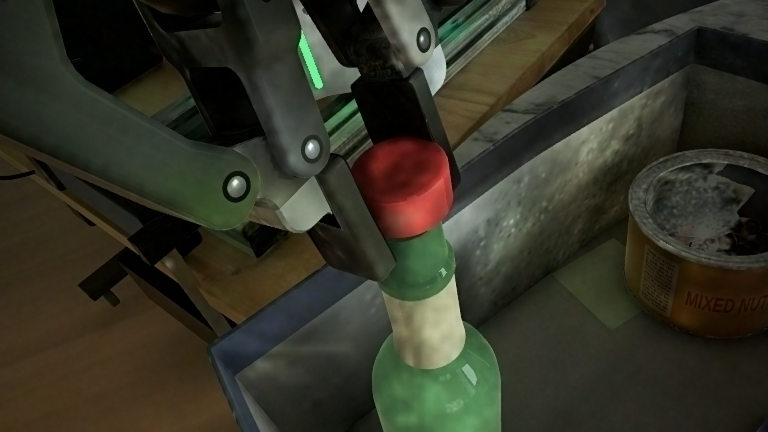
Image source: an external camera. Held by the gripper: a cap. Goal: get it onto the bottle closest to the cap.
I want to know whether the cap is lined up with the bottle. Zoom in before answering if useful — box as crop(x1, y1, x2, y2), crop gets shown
crop(340, 140, 490, 290)
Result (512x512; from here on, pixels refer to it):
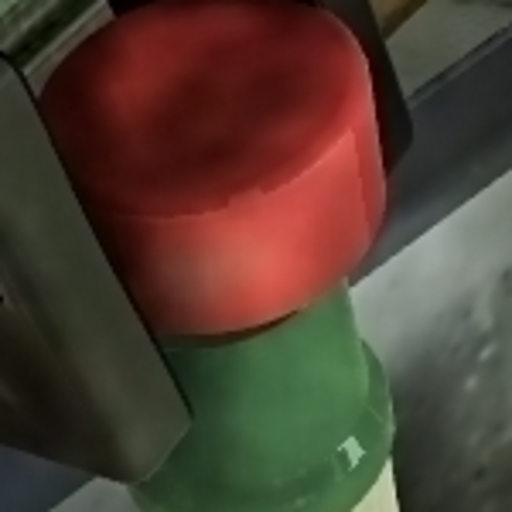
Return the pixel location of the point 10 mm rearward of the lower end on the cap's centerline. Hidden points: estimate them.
(200, 120)
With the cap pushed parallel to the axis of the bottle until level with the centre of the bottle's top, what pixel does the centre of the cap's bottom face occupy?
(232, 250)
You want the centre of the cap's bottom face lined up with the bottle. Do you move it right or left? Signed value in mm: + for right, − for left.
-2
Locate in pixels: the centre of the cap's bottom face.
(223, 213)
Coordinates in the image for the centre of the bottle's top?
(208, 255)
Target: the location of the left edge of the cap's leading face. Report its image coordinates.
(63, 254)
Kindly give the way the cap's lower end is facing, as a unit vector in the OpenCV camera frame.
[0.20, 0.69, 0.70]
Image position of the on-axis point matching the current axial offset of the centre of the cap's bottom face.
(198, 218)
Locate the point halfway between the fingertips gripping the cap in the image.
(196, 290)
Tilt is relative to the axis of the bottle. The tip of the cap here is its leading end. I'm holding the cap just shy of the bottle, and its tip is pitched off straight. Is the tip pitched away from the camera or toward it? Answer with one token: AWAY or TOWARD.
AWAY
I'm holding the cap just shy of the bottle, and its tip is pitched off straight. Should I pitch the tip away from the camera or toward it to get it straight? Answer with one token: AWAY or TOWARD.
TOWARD
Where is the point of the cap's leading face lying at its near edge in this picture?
(255, 330)
